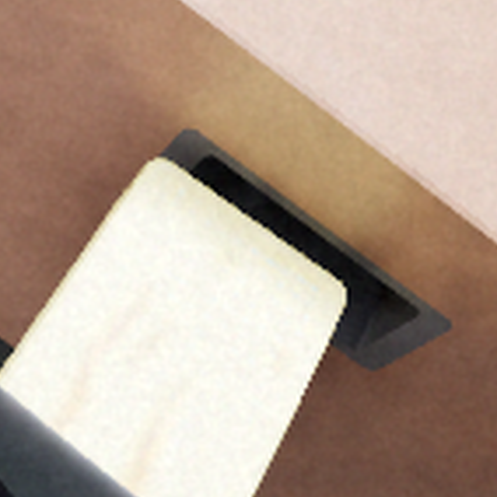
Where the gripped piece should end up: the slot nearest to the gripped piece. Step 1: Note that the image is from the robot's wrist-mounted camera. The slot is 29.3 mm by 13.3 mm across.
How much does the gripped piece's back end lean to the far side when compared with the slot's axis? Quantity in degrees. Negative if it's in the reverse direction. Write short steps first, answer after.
Leading end at [237, 238]
20 mm back along its center line: [153, 383]
If it were straight, that would be at [154, 384]
The difference has a component of 0.4 px to the near side
At about 4.78 px/mm, that's 0.4 / 4.78 = 0.1 mm
Its back end leans asin(0.1 / 20) = 0° that way
Answer: 0
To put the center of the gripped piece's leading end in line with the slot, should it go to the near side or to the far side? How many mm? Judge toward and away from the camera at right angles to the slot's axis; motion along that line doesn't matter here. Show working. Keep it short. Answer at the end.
Leading end at [237, 238], slot at [287, 258]
Gap along the axis ≈ 2.9 mm
Pushed straight in, it lands at [248, 219]
Its miss has a component of 16.7 px to the near side
Scale that way ≈ 5.51 px/mm
Offset = 16.7 / 5.51 = 3.0 mm
Answer: 3.0 mm to the far side
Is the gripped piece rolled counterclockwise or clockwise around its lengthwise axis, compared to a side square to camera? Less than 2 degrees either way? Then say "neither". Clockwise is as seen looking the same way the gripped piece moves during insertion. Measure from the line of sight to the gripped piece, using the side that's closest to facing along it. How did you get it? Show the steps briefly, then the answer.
Across its leading end, its midline runs from [141, 170] to [332, 304]
Square to the camera, that would run from [135, 180] to [340, 296]
So it's rolled about 10° clockwise
Answer: clockwise
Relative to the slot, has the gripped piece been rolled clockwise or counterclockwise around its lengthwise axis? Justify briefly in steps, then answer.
Across its leading end, its midline runs from [141, 170] to [332, 304]
Matched to the slot, that would run from [143, 167] to [329, 307]
So it's rolled about 3° counterclockwise
Answer: counterclockwise
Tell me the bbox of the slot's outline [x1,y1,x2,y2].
[155, 151, 423, 352]
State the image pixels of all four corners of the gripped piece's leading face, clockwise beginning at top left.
[158, 148], [354, 287], [310, 321], [125, 190]
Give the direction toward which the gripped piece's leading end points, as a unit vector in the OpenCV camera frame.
[0.47, -0.61, 0.64]
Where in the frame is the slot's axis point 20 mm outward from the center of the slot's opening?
[212, 402]
